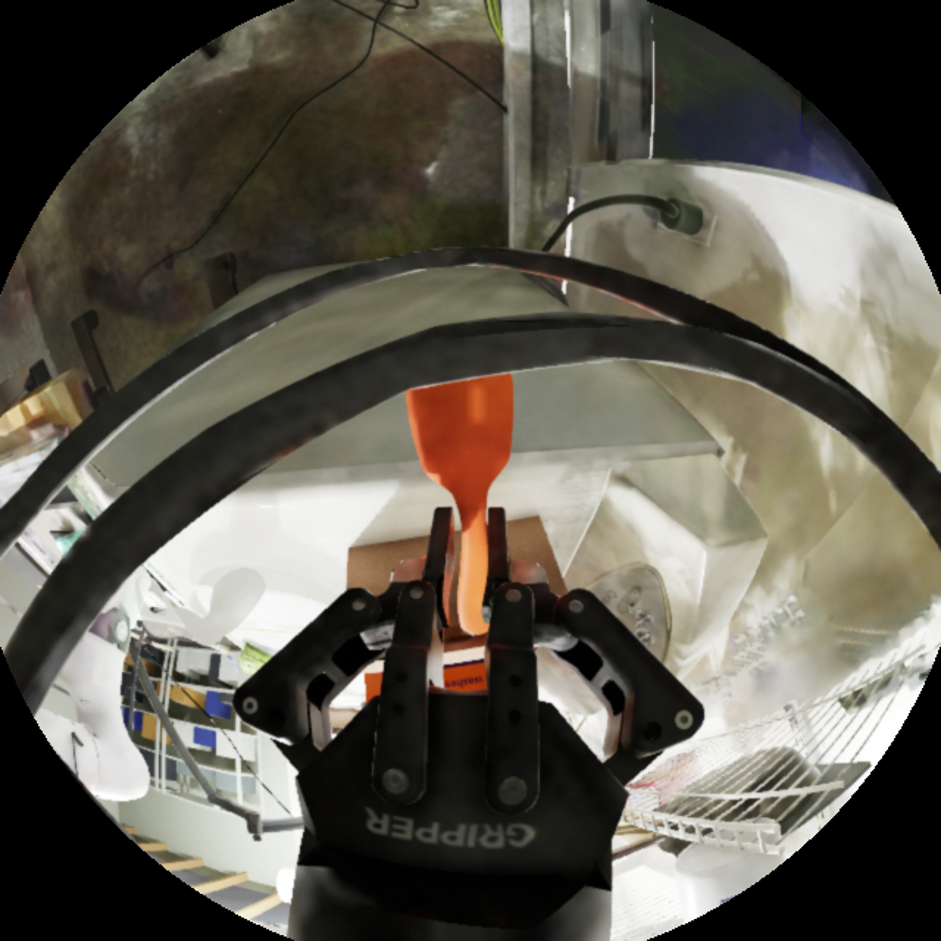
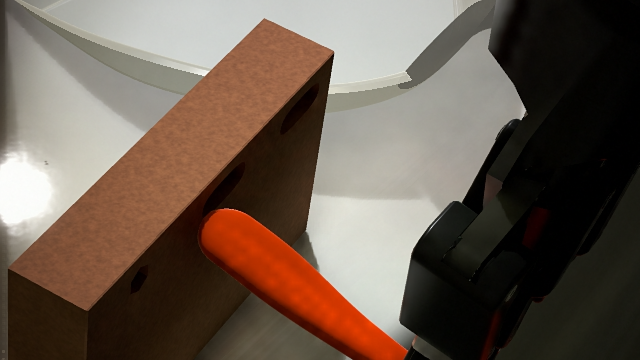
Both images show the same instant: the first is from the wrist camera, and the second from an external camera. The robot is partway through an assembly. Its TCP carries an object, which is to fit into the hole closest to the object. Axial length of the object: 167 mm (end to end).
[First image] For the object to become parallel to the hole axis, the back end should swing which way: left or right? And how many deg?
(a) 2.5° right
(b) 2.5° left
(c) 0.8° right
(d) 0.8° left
b
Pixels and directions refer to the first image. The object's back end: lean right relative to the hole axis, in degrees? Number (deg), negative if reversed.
2.5
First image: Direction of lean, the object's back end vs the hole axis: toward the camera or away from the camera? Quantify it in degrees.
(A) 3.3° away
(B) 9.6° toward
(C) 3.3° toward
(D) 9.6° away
D
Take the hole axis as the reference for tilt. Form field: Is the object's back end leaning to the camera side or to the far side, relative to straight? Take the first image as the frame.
The back end leans 9.6° to the far side.
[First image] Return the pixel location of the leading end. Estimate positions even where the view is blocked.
x=479, y=629
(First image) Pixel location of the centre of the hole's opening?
x=453, y=634
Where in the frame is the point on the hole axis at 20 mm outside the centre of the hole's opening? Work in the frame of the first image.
x=450, y=624
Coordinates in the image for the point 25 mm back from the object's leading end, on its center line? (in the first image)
x=477, y=608
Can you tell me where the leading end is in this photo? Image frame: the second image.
x=204, y=219
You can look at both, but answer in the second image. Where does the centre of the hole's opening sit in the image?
x=224, y=189
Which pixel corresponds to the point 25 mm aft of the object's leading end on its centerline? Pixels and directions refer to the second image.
x=265, y=263
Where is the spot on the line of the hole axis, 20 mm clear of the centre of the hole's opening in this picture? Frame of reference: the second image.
x=275, y=215
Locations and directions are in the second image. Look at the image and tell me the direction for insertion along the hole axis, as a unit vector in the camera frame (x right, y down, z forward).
[-0.86, -0.43, 0.29]
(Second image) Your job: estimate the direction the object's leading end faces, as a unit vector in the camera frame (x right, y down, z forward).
[-0.81, -0.56, 0.19]
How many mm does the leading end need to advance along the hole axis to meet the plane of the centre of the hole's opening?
2.7 mm
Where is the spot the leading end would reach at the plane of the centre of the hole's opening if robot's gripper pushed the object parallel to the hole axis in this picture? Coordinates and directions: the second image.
x=197, y=216
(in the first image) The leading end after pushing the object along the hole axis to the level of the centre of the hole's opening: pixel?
x=480, y=631
